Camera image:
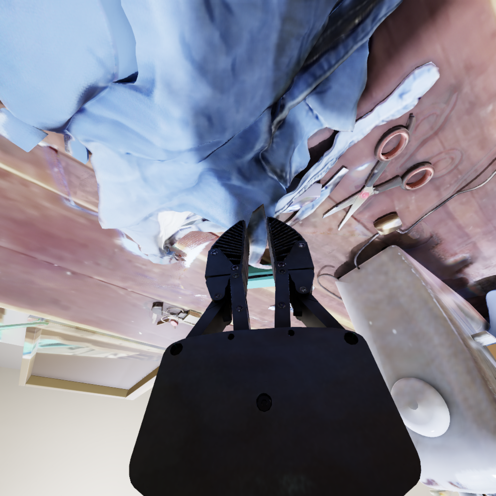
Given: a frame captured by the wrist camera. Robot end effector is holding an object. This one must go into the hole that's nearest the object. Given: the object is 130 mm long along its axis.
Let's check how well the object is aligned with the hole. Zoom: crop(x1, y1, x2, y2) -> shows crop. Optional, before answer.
crop(230, 190, 350, 310)
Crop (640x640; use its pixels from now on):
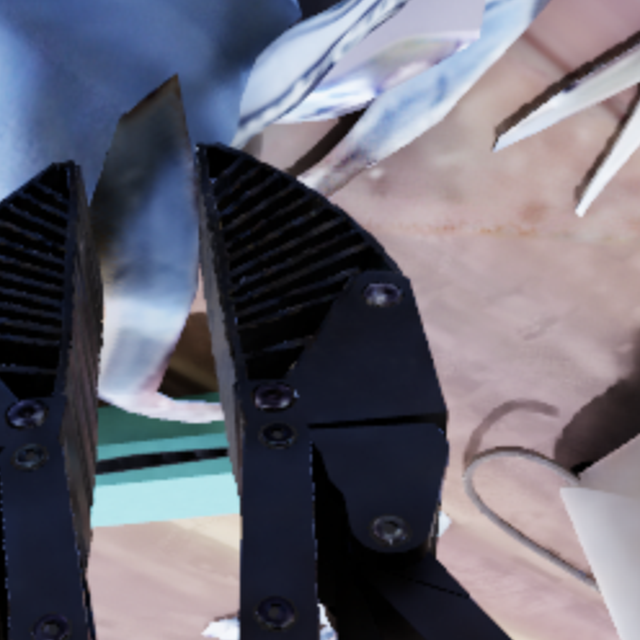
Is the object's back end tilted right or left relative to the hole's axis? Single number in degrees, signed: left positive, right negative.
-1
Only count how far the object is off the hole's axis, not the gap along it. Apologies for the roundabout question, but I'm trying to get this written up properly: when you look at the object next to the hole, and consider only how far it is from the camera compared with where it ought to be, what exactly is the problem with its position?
It's too close to the camera
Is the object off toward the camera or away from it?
toward
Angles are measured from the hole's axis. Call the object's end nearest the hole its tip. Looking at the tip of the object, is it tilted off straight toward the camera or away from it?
Away
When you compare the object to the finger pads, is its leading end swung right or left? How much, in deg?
right, 2 degrees
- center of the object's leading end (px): (208, 419)
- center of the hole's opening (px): (153, 459)
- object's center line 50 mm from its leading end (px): (193, 327)
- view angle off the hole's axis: 23 degrees
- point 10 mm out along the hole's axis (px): (148, 445)
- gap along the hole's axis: 37.7 mm
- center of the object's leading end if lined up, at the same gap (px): (135, 402)
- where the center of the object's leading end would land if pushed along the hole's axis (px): (219, 475)
